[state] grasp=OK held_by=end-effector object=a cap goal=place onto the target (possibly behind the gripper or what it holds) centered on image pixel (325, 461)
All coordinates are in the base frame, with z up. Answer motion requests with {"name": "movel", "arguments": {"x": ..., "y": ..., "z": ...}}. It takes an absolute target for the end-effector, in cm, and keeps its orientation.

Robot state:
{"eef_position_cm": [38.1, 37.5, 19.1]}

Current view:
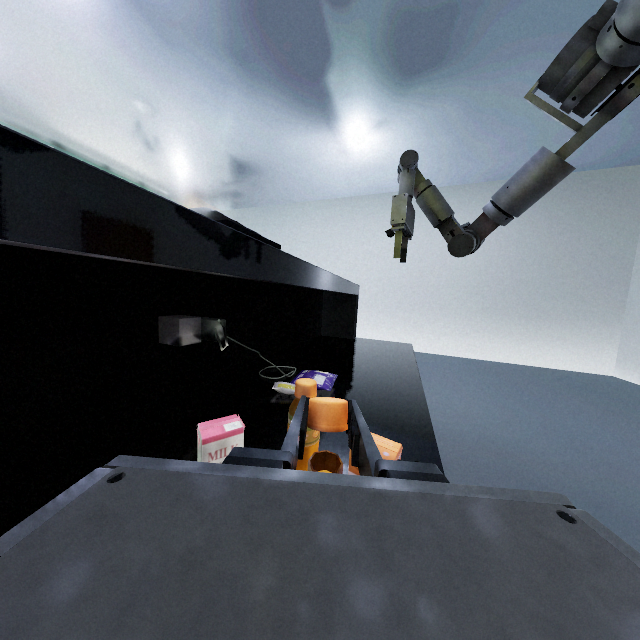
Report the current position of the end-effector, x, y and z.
[38.1, 37.5, 19.1]
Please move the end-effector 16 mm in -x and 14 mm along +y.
{"name": "movel", "arguments": {"x": 36.5, "y": 38.9, "z": 19.1}}
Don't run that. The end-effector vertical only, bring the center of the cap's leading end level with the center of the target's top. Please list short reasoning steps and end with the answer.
Now at [38.1, 37.5, 19.1]
Move by [0.0, 0.0, -2.3]
x: 38.1 + 0.0 = 38.1
y: 37.5 + 0.0 = 37.5
z: 19.1 - 2.3 = 16.8
=> {"name": "movel", "arguments": {"x": 38.1, "y": 37.5, "z": 16.8}}
